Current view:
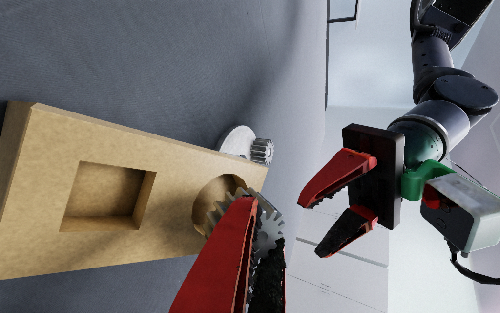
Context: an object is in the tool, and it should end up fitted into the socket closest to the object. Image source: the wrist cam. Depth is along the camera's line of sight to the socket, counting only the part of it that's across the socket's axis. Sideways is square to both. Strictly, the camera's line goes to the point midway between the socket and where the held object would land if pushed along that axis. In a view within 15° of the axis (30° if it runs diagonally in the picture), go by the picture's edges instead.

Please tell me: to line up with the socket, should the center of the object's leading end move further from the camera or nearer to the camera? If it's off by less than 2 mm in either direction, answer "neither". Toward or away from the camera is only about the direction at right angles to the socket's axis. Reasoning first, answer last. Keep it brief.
Leading end at [233, 215], socket at [222, 205]
Gap along the axis ≈ 9.3 mm
Pushed straight in, it lands at [225, 208]
Its miss has a component of 4.6 px further from the camera
Scale that way ≈ 1.1 px/mm
Offset = 4.6 / 1.1 = 4.2 mm
Final answer: Nearer

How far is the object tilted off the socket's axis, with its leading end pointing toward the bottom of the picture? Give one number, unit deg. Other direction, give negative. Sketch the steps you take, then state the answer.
Leading end at [233, 215]
20 mm back along its center line: [251, 237]
If it were straight, that would be at [254, 231]
The difference has a component of 6.8 px toward the bottom of the picture
At about 1.84 px/mm, that's 6.8 / 1.84 = 3.7 mm
Its back end leans asin(3.7 / 20) = 11° that way, so its leading end points toward the top of the picture
Final answer: -11

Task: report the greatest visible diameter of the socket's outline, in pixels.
69 px

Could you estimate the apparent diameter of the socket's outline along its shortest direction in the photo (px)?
49 px

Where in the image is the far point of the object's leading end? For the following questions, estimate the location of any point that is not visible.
[249, 226]

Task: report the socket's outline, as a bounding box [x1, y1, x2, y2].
[191, 173, 248, 236]

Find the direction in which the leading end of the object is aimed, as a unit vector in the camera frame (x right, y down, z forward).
[-0.54, -0.42, 0.73]

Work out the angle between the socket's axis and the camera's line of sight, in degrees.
43 degrees

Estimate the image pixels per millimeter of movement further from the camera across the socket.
1.1

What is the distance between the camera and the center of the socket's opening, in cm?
14.3 cm
